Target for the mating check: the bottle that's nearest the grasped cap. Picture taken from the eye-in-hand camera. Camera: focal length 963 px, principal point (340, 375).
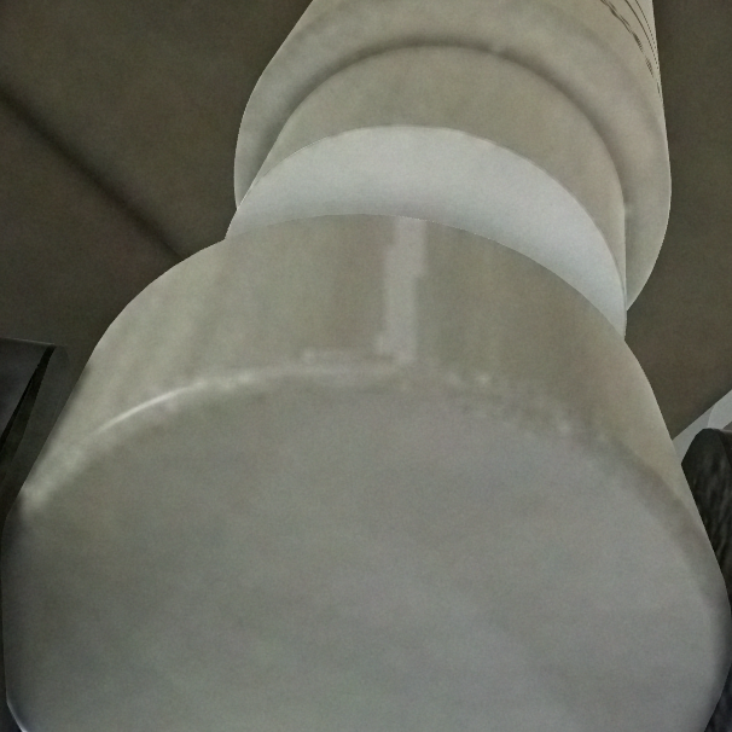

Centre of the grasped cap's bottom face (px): (364, 494)
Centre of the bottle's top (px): (415, 321)
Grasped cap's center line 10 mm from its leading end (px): (359, 588)
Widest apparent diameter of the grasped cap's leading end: 598 px
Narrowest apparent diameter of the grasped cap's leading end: 481 px
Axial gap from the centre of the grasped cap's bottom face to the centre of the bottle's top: 27 mm
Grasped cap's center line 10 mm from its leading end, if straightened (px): (336, 598)
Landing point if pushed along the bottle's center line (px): (415, 300)
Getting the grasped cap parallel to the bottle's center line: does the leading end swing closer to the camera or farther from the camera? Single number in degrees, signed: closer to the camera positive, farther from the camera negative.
8.5
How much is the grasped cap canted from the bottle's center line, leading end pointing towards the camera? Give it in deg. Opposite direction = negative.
-8.5
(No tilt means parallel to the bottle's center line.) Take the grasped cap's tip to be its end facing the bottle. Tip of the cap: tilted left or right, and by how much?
Left by 7.5°
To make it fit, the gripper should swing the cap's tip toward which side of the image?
Right
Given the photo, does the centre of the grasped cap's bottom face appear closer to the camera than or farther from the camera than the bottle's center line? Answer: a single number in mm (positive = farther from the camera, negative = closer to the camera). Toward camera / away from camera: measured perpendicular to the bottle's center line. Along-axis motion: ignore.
-3
